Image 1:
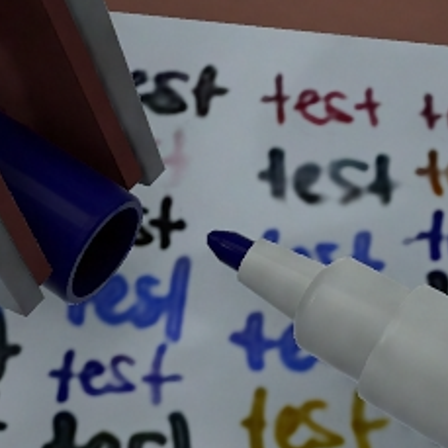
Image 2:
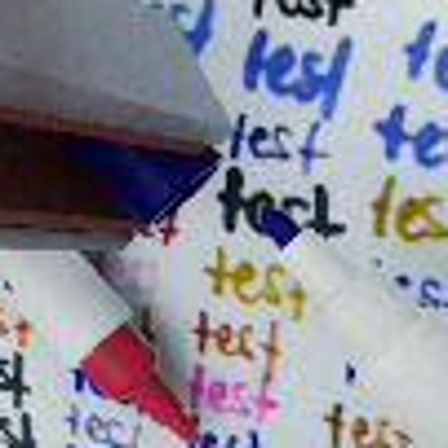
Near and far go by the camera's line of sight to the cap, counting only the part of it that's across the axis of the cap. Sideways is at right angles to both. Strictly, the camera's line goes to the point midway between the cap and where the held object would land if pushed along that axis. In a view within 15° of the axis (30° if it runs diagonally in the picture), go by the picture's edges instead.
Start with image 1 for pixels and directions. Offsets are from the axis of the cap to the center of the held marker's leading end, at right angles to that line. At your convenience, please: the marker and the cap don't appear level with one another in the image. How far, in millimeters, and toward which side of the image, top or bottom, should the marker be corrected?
Toward the bottom, 9.1 mm
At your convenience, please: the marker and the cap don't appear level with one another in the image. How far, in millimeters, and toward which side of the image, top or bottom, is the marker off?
Toward the top, 9.1 mm
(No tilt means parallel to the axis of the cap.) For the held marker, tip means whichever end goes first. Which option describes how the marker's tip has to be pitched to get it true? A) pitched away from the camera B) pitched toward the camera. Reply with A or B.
B
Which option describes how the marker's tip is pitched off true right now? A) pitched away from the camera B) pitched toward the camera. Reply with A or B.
A
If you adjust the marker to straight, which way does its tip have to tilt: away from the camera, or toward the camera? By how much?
Toward the camera, 2 degrees
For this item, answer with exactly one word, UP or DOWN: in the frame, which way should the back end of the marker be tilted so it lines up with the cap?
DOWN
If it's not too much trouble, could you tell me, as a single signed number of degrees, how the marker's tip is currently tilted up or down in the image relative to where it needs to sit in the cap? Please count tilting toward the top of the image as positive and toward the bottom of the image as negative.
-3°
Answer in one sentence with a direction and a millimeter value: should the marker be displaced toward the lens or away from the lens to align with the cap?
It should be displaced 2.1 mm toward the lens.
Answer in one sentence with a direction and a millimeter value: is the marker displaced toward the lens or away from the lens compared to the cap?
It is displaced 2.1 mm away from the lens.
